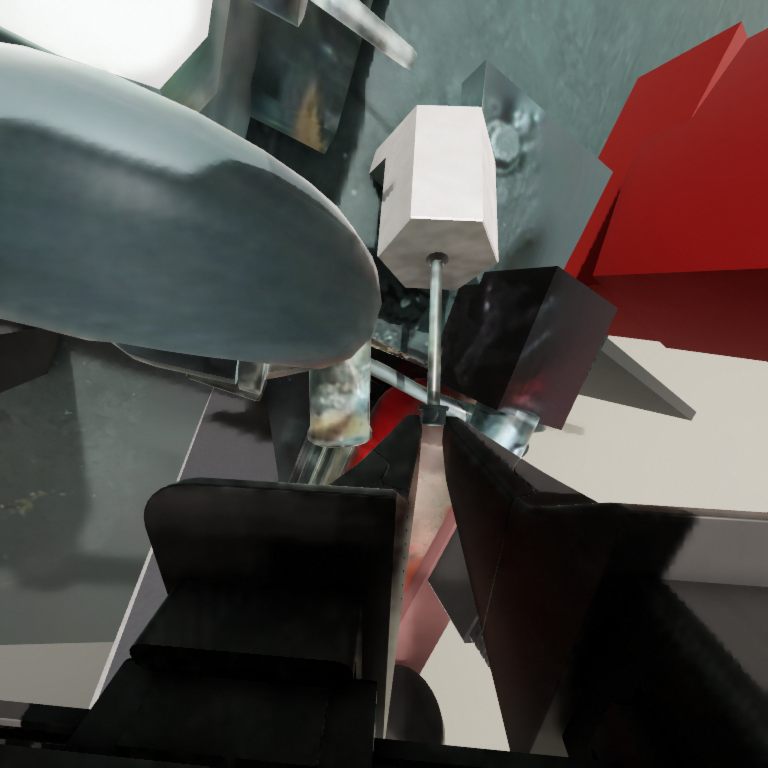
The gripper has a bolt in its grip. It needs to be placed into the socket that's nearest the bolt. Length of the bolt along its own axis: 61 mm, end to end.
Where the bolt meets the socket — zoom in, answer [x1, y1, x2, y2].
[380, 230, 500, 350]
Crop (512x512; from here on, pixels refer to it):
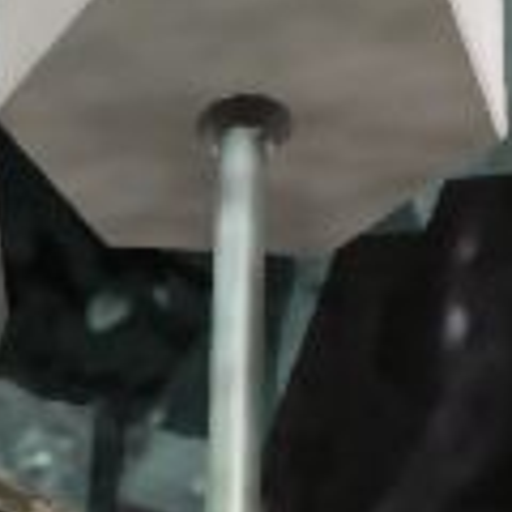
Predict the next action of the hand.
Swing the bolt's back end 4 deg toward the viewer, pivoting on its leading end. Then guide it straight in.
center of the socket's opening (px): (244, 127)
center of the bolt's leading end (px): (241, 137)
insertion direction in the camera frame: [0.07, -0.96, 0.26]
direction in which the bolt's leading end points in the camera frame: [0.05, -0.98, 0.19]
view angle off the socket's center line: 53 deg
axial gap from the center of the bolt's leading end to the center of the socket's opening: 1.2 mm
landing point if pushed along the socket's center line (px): (242, 125)
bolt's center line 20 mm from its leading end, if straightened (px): (235, 342)
